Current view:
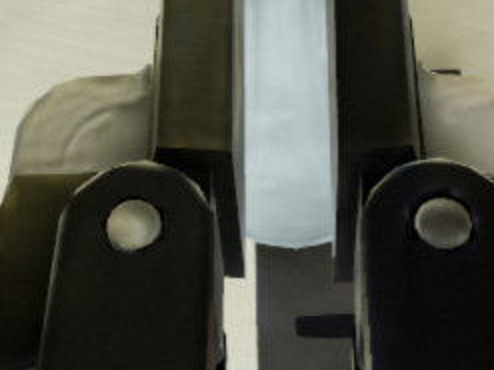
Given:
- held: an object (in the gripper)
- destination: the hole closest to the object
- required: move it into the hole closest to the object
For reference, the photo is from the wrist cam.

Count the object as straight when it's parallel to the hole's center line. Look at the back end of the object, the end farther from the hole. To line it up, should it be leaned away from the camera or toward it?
Toward it
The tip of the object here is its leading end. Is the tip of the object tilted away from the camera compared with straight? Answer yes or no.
no
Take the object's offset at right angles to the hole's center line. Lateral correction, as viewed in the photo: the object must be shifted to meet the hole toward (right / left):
Right
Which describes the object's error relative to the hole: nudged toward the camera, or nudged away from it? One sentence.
It's nudged away from the camera.
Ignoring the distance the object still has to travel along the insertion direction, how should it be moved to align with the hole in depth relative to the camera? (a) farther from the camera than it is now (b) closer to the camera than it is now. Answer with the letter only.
b
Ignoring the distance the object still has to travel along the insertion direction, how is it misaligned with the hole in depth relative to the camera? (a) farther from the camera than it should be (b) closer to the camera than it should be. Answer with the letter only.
a
